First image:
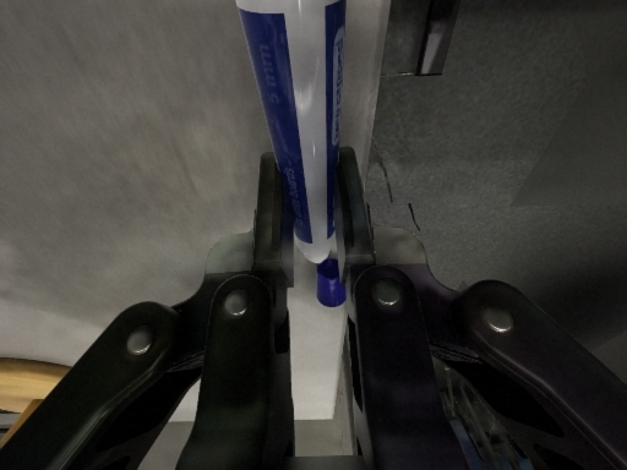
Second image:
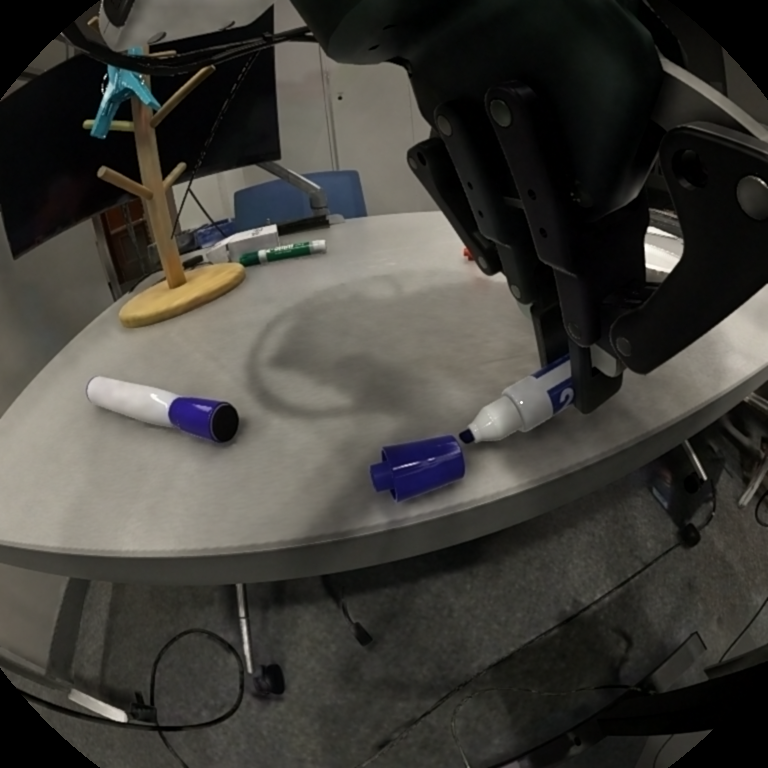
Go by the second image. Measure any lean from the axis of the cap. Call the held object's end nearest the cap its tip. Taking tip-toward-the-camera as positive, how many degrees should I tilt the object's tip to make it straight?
14 degrees
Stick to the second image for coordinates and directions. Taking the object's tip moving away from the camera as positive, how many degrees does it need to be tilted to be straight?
-14°
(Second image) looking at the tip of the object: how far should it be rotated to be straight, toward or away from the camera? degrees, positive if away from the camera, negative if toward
-14°
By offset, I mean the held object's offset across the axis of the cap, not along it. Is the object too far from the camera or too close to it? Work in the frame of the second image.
Too far from the camera, by 4.0 mm.
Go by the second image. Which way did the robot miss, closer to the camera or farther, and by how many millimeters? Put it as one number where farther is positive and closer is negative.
+4.0 mm
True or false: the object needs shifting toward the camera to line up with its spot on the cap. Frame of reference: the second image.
True
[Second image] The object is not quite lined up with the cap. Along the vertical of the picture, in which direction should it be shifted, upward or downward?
Downward
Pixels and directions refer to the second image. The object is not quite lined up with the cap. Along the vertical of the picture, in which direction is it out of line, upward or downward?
Upward
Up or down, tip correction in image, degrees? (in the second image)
Up 11°
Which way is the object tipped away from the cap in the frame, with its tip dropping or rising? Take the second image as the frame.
dropping
